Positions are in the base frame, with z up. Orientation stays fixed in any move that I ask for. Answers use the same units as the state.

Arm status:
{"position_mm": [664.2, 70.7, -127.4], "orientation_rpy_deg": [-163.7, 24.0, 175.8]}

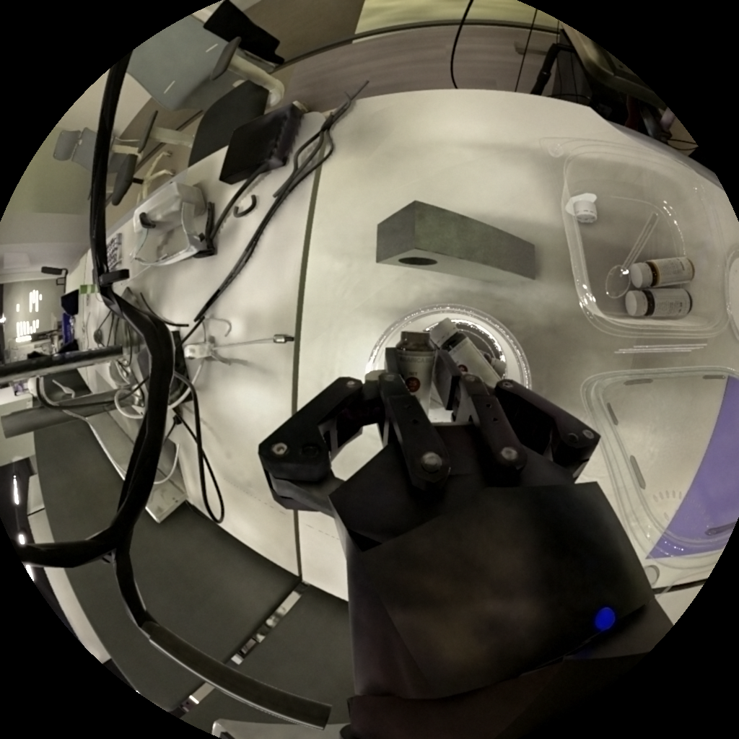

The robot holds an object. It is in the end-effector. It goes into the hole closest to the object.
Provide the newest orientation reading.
[-163.7, 24.0, 175.8]
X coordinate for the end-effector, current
664.2
